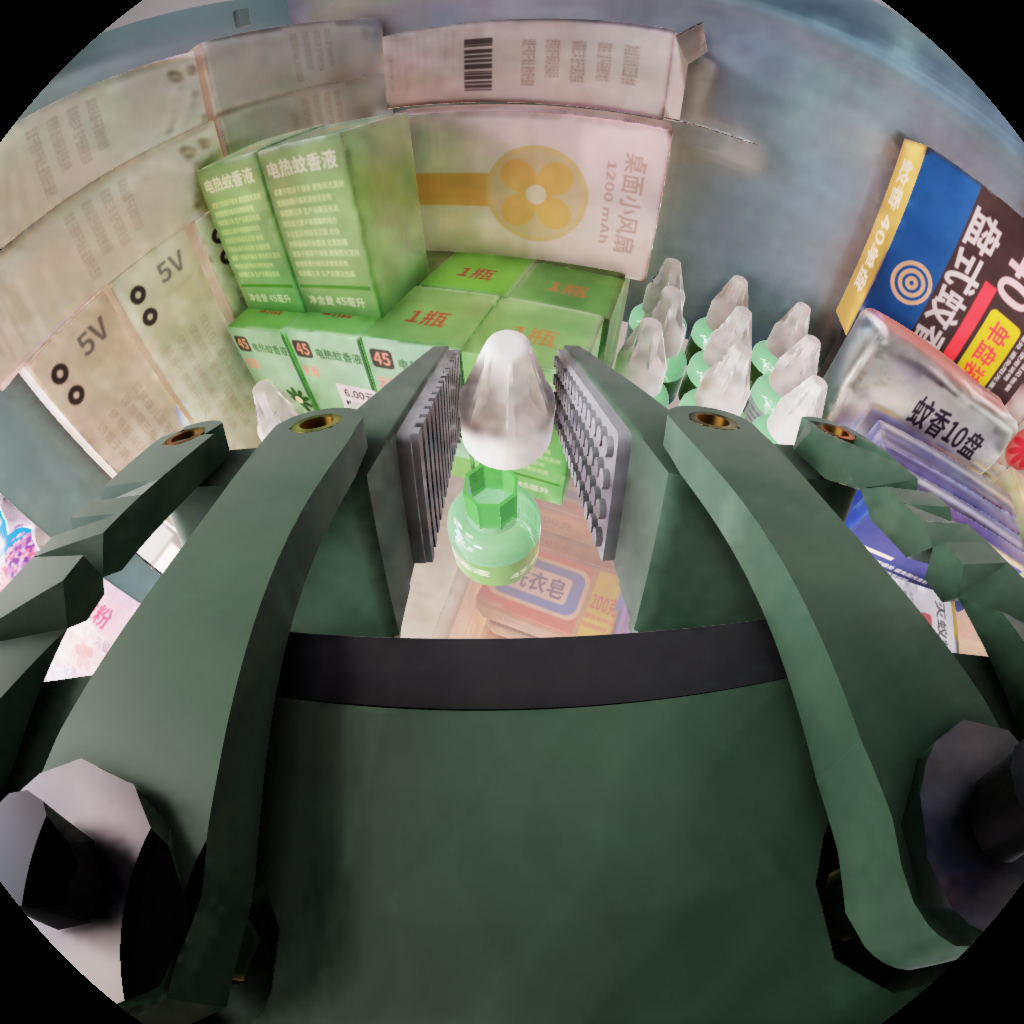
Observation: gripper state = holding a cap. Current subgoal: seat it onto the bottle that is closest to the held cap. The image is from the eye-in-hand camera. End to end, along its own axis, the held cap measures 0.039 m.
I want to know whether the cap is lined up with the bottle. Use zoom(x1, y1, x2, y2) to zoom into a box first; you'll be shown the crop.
zoom(360, 270, 680, 590)
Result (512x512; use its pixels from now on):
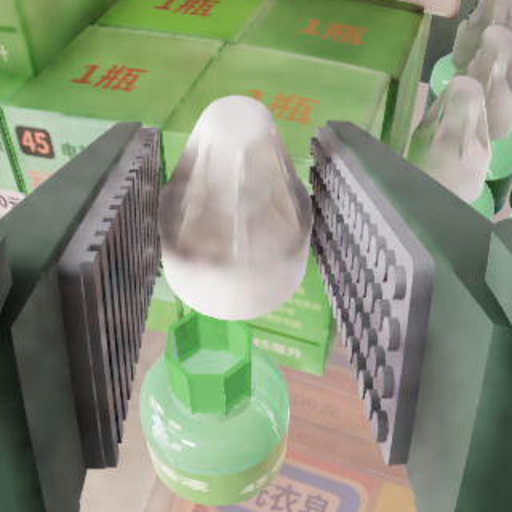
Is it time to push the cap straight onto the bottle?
Not yet. Swing the cap's upper end 13° away from the viewer, pivoting on its lower end. Shift the cap 6.4 mm to the left and 6.1 mm away from the viewer. Then guide it straight on.
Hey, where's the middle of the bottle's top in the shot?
(209, 343)
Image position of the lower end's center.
(234, 255)
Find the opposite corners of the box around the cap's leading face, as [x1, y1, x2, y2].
[162, 195, 306, 320]
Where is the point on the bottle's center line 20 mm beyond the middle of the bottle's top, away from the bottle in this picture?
(204, 288)
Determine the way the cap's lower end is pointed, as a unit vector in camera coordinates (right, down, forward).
[-0.02, 0.32, 0.95]
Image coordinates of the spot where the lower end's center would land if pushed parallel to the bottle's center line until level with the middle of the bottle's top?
(237, 363)
